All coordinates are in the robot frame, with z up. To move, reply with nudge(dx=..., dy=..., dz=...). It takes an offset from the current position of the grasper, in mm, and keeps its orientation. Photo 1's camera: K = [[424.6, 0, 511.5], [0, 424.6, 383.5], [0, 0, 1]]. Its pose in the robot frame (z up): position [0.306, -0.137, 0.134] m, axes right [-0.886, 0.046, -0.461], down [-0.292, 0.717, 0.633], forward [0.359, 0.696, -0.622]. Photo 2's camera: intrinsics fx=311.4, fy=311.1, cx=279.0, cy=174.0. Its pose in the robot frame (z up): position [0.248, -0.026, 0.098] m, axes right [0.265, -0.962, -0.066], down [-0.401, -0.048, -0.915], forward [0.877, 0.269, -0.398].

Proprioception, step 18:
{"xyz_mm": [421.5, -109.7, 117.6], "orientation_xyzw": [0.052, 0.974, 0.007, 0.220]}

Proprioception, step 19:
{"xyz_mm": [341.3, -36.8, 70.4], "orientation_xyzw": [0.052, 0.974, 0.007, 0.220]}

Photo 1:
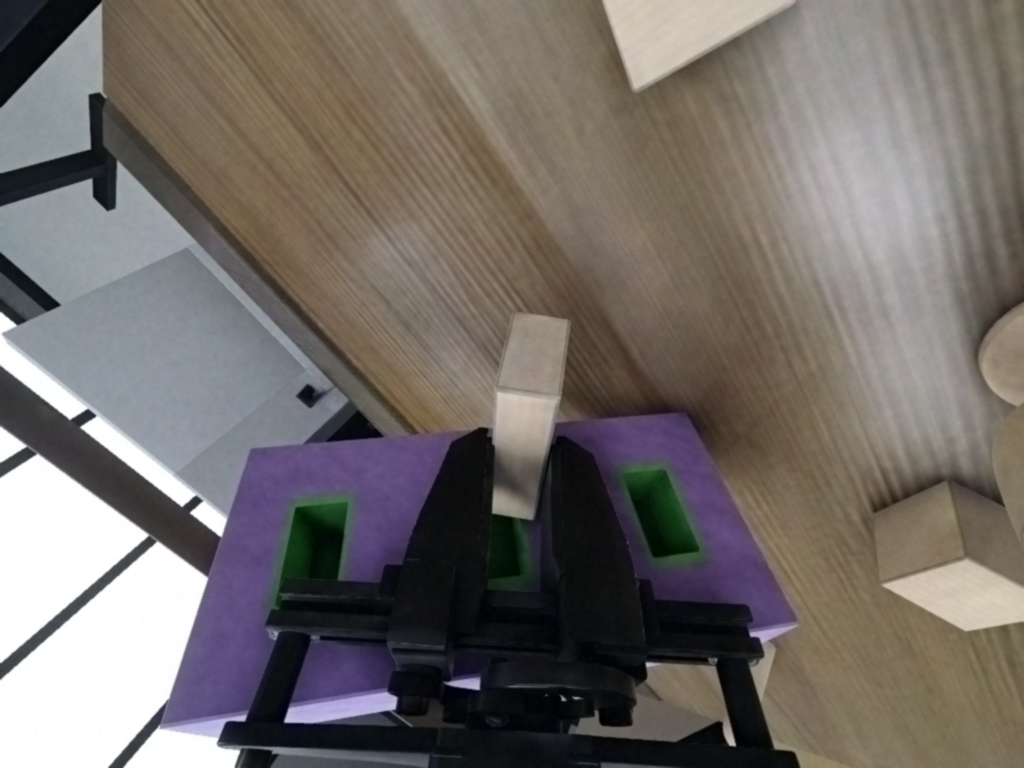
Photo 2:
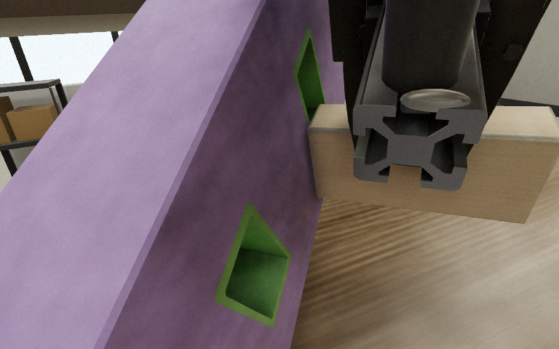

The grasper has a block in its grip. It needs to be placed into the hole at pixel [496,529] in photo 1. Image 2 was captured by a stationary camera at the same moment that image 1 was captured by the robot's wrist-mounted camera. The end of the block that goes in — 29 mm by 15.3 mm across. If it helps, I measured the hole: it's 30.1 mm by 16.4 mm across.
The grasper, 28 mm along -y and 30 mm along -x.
nudge(dx=-30.0, dy=-28.0, dz=0.0)
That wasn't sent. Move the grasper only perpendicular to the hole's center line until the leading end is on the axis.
nudge(dx=-1.8, dy=0.2, dz=19.3)
